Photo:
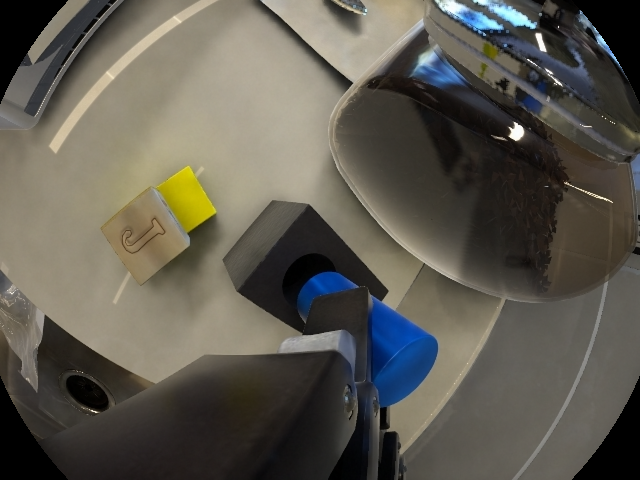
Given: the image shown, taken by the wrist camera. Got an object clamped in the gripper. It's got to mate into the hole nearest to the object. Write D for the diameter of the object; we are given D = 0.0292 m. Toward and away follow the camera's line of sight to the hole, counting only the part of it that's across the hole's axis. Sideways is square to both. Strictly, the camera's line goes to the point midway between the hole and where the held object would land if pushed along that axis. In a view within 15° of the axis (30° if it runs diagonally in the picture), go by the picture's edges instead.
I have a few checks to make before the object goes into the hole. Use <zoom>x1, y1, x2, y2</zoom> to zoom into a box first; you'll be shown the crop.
<zoom>240, 200, 450, 410</zoom>
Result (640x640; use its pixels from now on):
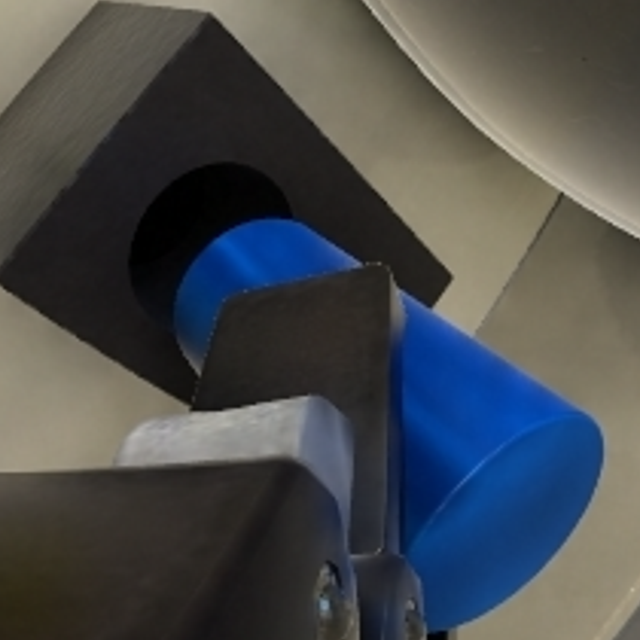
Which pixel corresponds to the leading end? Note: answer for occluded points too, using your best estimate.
(256, 301)
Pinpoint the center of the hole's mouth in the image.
(216, 253)
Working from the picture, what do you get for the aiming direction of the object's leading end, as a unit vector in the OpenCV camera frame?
[-0.42, -0.22, 0.88]
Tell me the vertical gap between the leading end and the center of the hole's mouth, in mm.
8 mm
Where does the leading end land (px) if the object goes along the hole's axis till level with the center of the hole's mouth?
(233, 284)
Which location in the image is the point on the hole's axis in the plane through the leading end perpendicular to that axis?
(239, 269)
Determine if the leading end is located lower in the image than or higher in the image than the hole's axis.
Lower
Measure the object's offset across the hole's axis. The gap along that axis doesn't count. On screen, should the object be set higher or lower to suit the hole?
higher
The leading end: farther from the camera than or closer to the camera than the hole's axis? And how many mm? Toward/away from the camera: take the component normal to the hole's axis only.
Farther, 7 mm
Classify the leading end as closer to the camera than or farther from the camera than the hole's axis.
Farther
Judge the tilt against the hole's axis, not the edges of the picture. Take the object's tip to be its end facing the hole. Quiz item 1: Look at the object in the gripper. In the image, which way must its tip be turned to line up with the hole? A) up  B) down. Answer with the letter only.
B
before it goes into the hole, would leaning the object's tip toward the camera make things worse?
no
